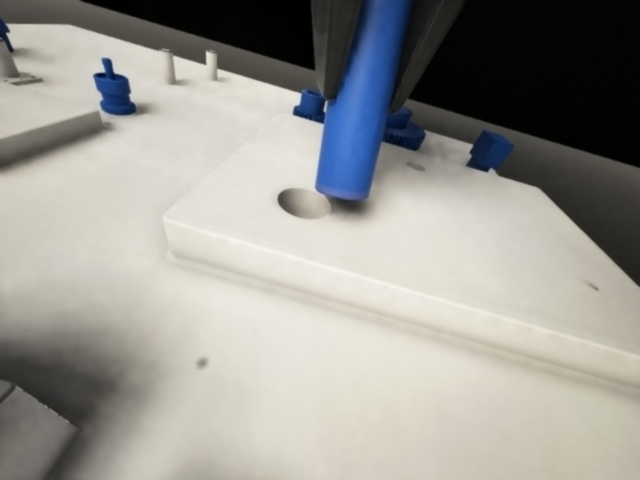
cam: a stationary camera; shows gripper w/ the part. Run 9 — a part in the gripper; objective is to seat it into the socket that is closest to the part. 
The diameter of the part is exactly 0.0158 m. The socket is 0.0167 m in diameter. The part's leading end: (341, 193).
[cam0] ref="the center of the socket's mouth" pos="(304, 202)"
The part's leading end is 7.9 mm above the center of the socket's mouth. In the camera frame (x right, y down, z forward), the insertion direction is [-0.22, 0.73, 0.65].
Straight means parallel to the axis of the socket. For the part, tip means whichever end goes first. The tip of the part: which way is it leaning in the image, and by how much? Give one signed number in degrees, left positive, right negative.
-6°
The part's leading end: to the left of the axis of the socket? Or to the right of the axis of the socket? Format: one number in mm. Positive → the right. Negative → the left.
+10.0
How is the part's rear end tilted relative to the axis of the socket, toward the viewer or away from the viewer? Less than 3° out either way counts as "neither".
Away
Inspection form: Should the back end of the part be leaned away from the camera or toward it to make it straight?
The back end should be leaned 19° toward the camera.
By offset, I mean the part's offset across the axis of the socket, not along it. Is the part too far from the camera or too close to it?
Too close to the camera, by 2.7 mm.
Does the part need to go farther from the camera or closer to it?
Farther from the camera, by 2.7 mm.
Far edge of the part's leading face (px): (342, 189)
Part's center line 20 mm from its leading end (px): (355, 118)
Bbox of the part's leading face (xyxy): [314, 187, 368, 200]
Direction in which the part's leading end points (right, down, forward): [-0.15, 0.92, 0.36]
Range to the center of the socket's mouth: 8.3 cm
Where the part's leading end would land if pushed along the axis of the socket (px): (334, 215)
